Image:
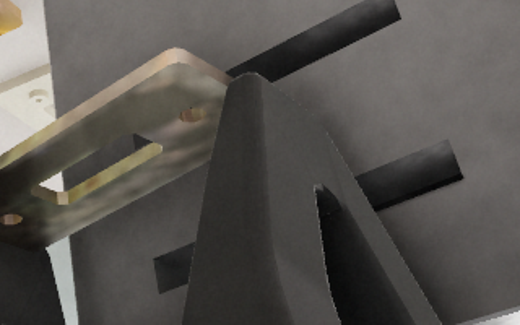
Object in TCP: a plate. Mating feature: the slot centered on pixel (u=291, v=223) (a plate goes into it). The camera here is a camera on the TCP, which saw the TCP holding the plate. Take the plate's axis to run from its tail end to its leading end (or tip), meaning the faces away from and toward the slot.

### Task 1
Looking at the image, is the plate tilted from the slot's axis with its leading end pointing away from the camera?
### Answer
No
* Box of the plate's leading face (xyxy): [32, 106, 286, 254]
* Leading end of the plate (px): (146, 187)
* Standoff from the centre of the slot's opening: 21 mm
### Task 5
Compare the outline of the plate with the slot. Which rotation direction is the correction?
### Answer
Clockwise
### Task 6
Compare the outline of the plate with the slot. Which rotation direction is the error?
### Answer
Counterclockwise
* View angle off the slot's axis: 33°
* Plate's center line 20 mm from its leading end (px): (39, 140)
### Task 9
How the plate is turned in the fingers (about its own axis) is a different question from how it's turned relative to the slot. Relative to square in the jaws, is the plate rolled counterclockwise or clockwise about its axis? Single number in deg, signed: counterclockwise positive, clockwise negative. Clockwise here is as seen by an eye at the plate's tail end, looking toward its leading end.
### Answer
2
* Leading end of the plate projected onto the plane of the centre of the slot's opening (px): (234, 223)
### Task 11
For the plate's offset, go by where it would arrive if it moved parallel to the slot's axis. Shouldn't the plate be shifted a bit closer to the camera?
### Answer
Yes
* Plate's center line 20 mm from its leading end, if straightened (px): (45, 145)
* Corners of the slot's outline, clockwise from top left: (153, 258), (448, 138), (464, 178), (159, 294)
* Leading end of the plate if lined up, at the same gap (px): (204, 185)
